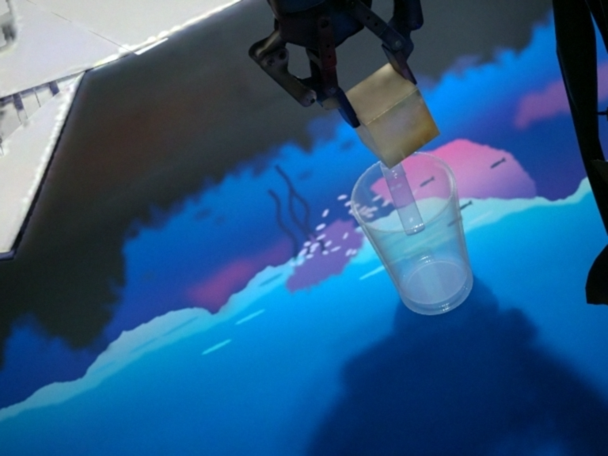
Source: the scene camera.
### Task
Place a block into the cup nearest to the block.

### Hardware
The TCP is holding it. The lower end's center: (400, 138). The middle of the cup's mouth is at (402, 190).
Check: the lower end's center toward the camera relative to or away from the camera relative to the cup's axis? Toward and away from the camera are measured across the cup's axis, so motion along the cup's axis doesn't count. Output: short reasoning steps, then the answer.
Lower end at (400, 138), cup at (402, 190)
Gap along the axis ≈ 64.4 mm
Pushed straight in, it lands at (419, 191)
Its miss has a component of 6.3 px toward the camera
Scale that way ≈ 0.85 px/mm
Offset = 6.3 / 0.85 = 7.4 mm
Answer: toward
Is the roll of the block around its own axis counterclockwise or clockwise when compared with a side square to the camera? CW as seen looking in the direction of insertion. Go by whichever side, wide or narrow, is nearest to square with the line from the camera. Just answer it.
counterclockwise
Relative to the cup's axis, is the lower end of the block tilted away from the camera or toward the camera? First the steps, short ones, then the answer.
If it were straight, the block would be seen about 47° from end-on
It's seen about 53° from end-on
Its top leans 53 - 47 = 6° away from the camera, so its lower end points toward the camera
Answer: toward
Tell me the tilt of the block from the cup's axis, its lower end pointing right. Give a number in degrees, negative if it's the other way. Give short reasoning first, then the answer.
Lower end at (400, 138)
50 mm back along its center line: (377, 93)
If it were straight, that would be at (385, 94)
The difference has a component of 7.0 px left
At about 1.28 px/mm, that's 7.0 / 1.28 = 5.5 mm
Its top leans asin(5.5 / 50) = 6° that way, so its lower end points right
Answer: 6
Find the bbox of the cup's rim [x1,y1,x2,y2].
[353, 153, 452, 229]
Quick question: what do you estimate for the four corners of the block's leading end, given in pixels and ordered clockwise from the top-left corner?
(361, 142), (411, 107), (441, 134), (389, 170)
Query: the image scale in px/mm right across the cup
1.2
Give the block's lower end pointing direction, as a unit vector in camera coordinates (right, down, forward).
[0.40, 0.67, 0.62]
